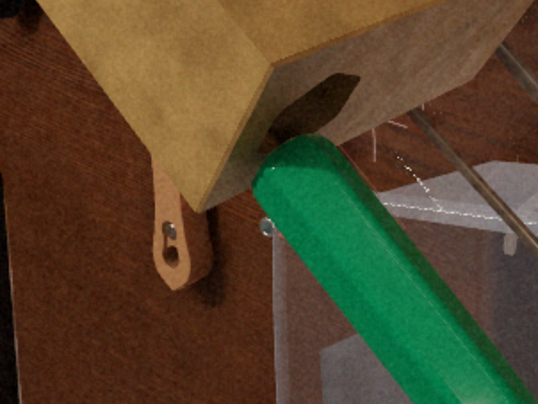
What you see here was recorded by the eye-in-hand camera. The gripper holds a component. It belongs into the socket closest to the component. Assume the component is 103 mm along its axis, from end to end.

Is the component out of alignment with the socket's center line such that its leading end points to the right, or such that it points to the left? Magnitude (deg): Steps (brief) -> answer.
Leading end at (280, 152)
30 mm back along its center line: (435, 350)
If it were straight, that would be at (437, 348)
The difference has a component of 2.6 px to the left
At about 8.79 px/mm, that's 2.6 / 8.79 = 0.3 mm
Its back end leans asin(0.3 / 30) = 1° that way, so its leading end points to the right
Answer: Right, 1 degree
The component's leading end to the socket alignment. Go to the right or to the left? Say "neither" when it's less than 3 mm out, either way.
Right
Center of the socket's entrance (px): (309, 114)
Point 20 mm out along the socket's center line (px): (413, 239)
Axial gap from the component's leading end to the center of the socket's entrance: 1.4 mm
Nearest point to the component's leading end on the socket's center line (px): (316, 123)
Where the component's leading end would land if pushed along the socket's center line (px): (273, 144)
